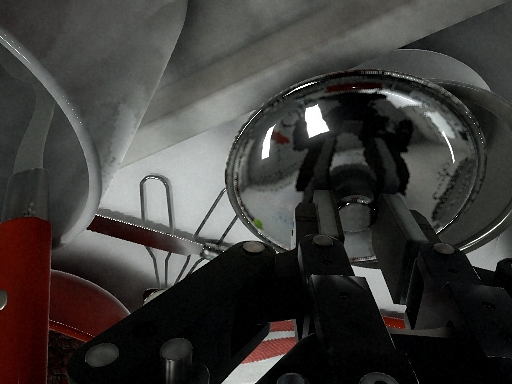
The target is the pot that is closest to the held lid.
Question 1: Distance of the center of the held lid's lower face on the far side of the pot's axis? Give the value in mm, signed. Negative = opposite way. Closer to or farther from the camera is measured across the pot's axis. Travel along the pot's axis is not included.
-13
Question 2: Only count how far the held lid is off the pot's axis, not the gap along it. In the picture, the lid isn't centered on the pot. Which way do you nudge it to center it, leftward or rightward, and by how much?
Rightward, 18 mm
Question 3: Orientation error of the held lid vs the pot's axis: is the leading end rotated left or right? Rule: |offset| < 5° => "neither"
neither
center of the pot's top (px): x=401, y=193
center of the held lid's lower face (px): x=350, y=181
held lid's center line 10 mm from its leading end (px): x=352, y=199
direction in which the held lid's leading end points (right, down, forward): [0.06, -0.69, 0.72]
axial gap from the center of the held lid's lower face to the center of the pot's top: 3 mm
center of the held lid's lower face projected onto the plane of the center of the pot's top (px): x=350, y=176
